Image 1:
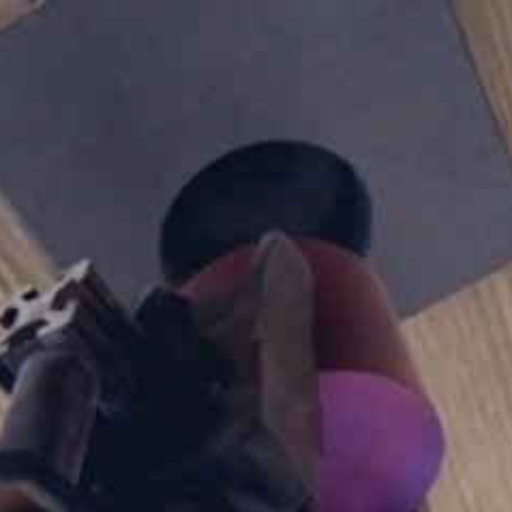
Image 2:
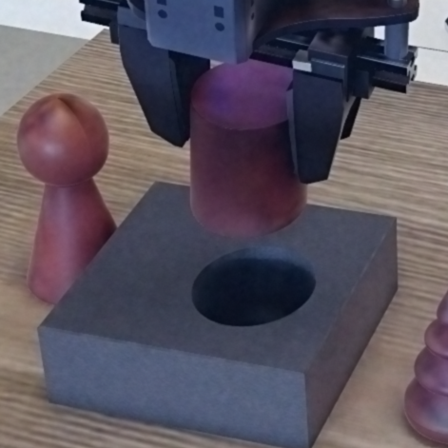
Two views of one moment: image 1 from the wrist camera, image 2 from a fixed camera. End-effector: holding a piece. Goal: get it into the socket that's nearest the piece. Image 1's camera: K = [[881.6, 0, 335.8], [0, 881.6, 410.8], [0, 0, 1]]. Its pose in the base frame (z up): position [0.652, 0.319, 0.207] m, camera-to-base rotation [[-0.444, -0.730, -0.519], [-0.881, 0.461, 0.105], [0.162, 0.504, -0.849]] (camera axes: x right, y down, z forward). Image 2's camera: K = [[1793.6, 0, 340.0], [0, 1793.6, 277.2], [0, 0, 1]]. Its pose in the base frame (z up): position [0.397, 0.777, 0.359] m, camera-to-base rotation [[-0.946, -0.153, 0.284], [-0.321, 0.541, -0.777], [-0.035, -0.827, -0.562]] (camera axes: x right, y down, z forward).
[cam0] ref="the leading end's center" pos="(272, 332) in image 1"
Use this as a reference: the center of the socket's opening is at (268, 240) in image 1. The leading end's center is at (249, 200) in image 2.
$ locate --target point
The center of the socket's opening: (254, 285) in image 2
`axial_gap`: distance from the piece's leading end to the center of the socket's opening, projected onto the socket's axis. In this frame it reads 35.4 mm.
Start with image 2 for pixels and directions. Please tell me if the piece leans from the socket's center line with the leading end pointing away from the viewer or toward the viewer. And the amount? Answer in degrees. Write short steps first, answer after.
If it were straight, the piece would be seen about 58° from end-on
It's seen about 55° from end-on
Its tail end leans 58 - 55 = 3° toward the viewer, so its leading end points away from the viewer
Final answer: 3° away

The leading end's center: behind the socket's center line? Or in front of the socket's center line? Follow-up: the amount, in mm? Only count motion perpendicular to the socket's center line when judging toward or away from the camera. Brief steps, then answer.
Image 2: leading end at (249, 200), socket at (254, 285)
Image 1: leading end at (272, 332), socket at (268, 240)
Let g be the gap along the axis, d the offset away from image 2's camera, and s the offset to the right in image 2
s ≈ 0.5 mm
In image 2 it looks 26.5 mm out along the axis: 0.83 g + 0.56 d = 26.5
In image 1 it looks 15.5 mm out along the axis: 0.35 g - 0.57 d + 0.75 s = 15.5
Solving: g = 35.2 mm, d = -4.9 mm
Final answer: 4.9 mm in front

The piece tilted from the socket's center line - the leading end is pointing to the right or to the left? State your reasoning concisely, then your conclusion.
Leading end at (249, 200)
30 mm back along its center line: (251, 118)
If it were straight, that would be at (243, 116)
The difference has a component of 7.9 px to the right
At about 3.31 px/mm, that's 7.9 / 3.31 = 2.4 mm
Its tail end leans asin(2.4 / 30) = 5° that way, so its leading end points to the left
Final answer: left
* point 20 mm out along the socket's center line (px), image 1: (278, 276)
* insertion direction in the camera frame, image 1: [-0.16, -0.50, 0.85]
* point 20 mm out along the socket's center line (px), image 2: (250, 233)
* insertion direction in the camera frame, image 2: [0.03, 0.83, 0.56]
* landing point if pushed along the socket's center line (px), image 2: (256, 293)
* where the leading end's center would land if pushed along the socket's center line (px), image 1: (255, 260)

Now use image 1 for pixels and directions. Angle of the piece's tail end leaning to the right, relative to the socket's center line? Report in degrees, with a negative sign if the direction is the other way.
0

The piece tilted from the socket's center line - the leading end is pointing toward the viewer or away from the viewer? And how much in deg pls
6° toward

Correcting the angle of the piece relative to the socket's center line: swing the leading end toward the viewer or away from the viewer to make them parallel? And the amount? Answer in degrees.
6° away

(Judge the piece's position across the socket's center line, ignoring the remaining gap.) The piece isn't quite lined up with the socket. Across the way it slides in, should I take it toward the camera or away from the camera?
toward

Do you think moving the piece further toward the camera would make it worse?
No
